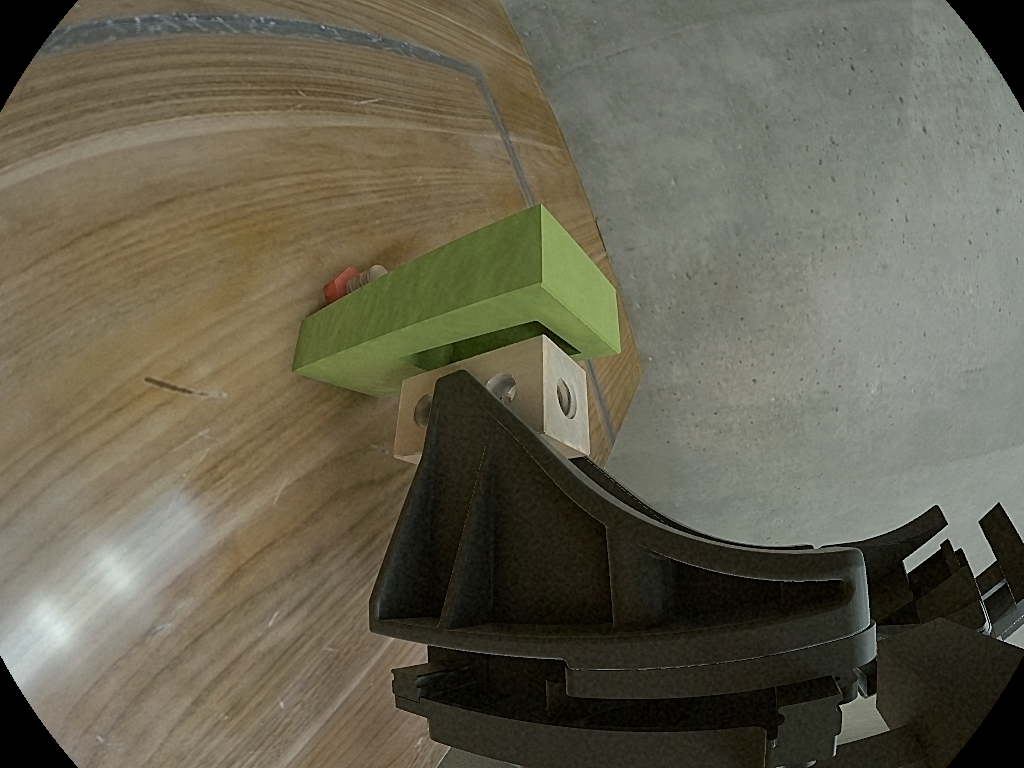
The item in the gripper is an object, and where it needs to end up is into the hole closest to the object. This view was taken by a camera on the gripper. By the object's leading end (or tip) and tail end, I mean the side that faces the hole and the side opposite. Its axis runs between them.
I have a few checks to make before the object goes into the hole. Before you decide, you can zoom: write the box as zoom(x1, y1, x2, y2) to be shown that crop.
zoom(350, 200, 660, 510)
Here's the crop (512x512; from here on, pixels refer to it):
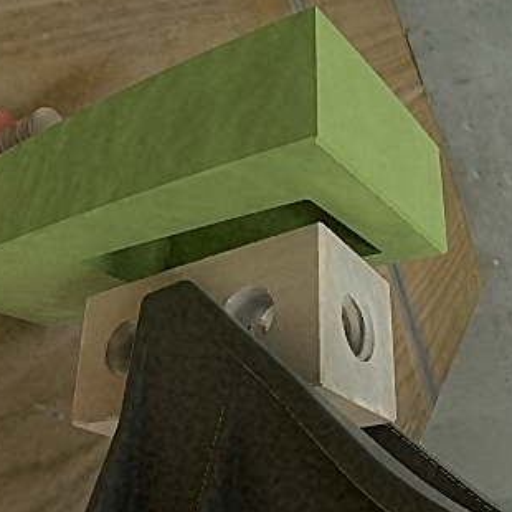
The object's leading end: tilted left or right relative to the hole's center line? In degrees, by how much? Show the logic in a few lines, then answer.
Leading end at [231, 289]
10 mm back along its center line: [229, 332]
If it were straight, that would be at [229, 334]
The difference has a component of 0.4 px left
At about 4.78 px/mm, that's 0.4 / 4.78 = 0.1 mm
Its tail end leans asin(0.1 / 10) = 1° that way, so its leading end points right
Final answer: 1° right
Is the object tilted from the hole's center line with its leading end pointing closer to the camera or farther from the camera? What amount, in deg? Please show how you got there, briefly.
Leading end at [231, 289]
10 mm back along its center line: [229, 332]
If it were straight, that would be at [229, 334]
The difference has a component of 1.6 px closer to the camera
At about 1.12 px/mm, that's 1.6 / 1.12 = 1.4 mm
Its tail end leans asin(1.4 / 10) = 8° that way, so its leading end points farther from the camera
Final answer: 8° farther
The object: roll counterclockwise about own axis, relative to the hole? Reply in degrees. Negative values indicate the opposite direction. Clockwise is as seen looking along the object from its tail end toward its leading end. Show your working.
Across its leading end, its midline runs from [130, 317] to [358, 253]
Matched to the hole, that would run from [130, 318] to [358, 253]
So it's rolled about 0°
Final answer: 0
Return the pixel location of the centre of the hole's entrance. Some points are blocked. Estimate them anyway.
[221, 257]
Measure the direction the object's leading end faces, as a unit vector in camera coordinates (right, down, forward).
[0.02, -0.91, 0.41]
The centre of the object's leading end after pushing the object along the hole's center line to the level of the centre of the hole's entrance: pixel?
[232, 257]
